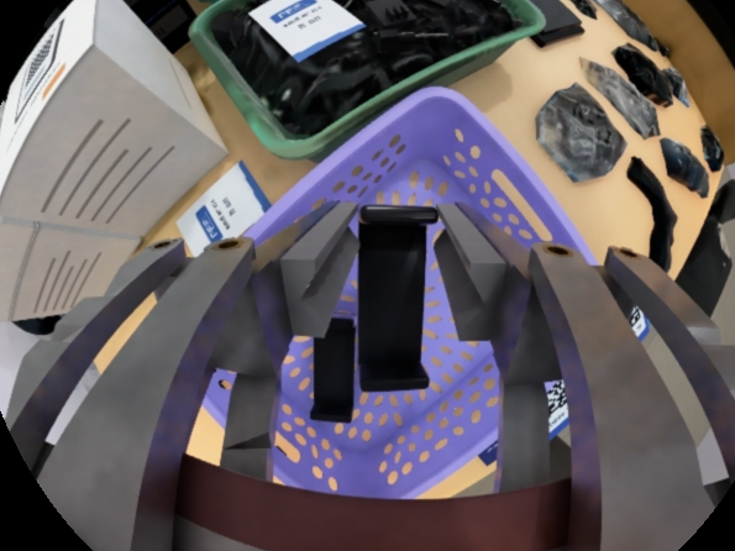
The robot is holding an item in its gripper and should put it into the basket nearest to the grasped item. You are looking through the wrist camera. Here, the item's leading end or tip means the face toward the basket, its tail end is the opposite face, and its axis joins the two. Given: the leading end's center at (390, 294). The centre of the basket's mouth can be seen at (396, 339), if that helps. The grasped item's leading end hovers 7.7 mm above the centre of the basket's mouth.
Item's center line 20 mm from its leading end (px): (397, 305)
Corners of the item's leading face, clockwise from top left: (358, 208), (425, 210), (418, 368), (357, 370)
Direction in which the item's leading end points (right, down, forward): [-0.12, -0.09, 0.99]
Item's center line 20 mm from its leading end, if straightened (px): (393, 299)
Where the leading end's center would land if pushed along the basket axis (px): (389, 292)
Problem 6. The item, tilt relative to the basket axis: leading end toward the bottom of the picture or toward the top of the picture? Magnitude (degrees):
Up, 7 degrees
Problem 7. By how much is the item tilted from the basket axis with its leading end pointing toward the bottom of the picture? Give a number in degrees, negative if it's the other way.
-7
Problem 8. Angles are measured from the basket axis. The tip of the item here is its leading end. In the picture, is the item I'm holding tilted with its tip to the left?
Yes
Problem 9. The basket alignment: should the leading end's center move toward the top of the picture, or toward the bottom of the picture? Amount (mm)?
Down, 23.3 mm
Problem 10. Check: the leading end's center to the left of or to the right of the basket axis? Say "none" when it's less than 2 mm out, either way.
Left
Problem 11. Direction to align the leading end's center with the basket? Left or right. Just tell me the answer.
Right
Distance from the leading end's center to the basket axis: 23.6 mm
